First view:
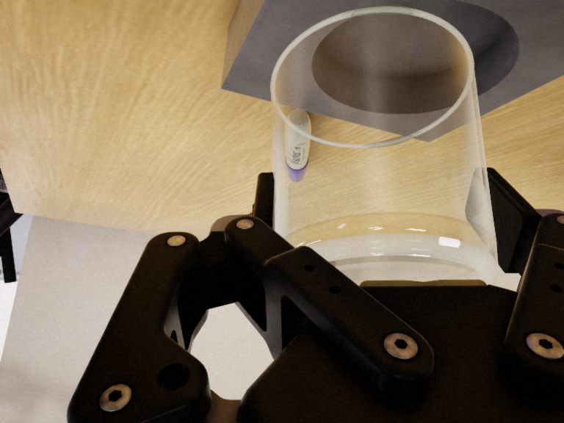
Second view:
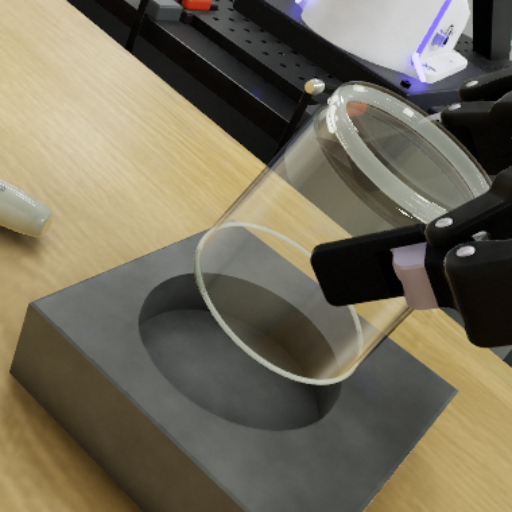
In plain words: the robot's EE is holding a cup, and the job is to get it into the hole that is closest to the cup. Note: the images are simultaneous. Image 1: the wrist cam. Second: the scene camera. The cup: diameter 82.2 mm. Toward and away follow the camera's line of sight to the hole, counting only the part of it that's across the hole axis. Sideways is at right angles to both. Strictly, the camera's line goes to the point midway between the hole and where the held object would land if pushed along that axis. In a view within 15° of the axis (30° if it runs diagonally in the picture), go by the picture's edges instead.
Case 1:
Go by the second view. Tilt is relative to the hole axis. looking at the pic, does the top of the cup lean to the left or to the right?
right
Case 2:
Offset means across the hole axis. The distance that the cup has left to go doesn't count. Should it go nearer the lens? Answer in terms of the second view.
Yes
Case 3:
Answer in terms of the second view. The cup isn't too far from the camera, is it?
Yes, it is.
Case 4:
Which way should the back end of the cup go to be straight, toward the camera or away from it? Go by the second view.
Away from the camera, by 1.9°.
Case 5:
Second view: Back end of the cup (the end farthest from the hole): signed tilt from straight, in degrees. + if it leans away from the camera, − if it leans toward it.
-1.9°
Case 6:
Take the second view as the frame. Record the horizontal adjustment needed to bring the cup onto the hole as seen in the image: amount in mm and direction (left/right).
5 mm left
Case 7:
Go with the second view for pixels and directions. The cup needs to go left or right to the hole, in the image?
Left
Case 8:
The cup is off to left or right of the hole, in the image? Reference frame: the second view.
Right
